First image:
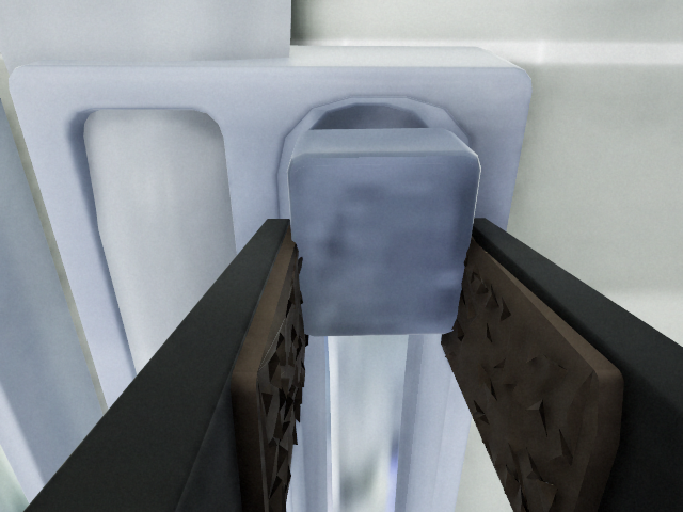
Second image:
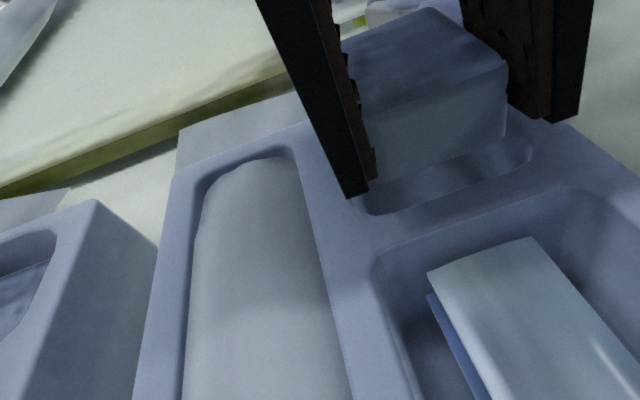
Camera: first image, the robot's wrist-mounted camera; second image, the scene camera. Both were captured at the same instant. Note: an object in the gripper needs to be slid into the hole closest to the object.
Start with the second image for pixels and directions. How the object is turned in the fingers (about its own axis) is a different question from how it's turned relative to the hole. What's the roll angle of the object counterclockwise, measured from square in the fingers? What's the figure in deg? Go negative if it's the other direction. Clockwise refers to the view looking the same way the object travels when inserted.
+1

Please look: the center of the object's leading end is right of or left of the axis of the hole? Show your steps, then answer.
Leading end at [410, 124], hole at [418, 139]
Gap along the axis ≈ 3.5 mm
Pushed straight in, it lands at [413, 137]
Its miss has a component of 4.5 px left
Scale that way ≈ 4.57 px/mm
Offset = 4.5 / 4.57 = 1.0 mm
Answer: Left

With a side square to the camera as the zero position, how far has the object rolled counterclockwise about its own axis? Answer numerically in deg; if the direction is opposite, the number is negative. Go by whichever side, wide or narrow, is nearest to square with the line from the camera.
+17

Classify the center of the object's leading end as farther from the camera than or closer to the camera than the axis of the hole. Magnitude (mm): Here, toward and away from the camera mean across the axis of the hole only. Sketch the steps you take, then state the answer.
The second image: leading end at [410, 124], hole at [418, 139]
The first image: leading end at [372, 213], hole at [374, 214]
Let g be the gap along the axis, d the offset away from the second image's camera, and s the offset to the right in the second image
s ≈ -1.0 mm
In the second image it looks 3.5 mm out along the axis: 0.79 g + 0.61 d = 3.5
In the first image it looks -0.2 mm out along the axis: 0.36 g - 0.82 d + 0.45 s = -0.2
Solving: g = 3.5 mm, d = 1.2 mm
Answer: Farther, 1.2 mm

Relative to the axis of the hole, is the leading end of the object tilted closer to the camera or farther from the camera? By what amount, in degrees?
Farther, 2°
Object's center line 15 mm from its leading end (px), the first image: [380, 250]
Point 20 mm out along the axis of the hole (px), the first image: [384, 259]
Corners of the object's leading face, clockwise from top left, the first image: [295, 128], [454, 126], [437, 283], [304, 285]
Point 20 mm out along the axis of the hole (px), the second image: [404, 57]
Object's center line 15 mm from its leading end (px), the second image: [401, 63]
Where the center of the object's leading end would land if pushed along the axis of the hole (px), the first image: [371, 207]

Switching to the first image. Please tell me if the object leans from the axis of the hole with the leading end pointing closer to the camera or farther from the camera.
Closer

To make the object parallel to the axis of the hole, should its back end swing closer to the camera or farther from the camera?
Closer

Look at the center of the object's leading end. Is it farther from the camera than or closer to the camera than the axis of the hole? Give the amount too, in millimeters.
Closer, 1.6 mm

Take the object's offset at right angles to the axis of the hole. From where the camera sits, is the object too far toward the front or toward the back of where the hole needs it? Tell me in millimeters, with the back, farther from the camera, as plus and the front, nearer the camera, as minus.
-1.6 mm
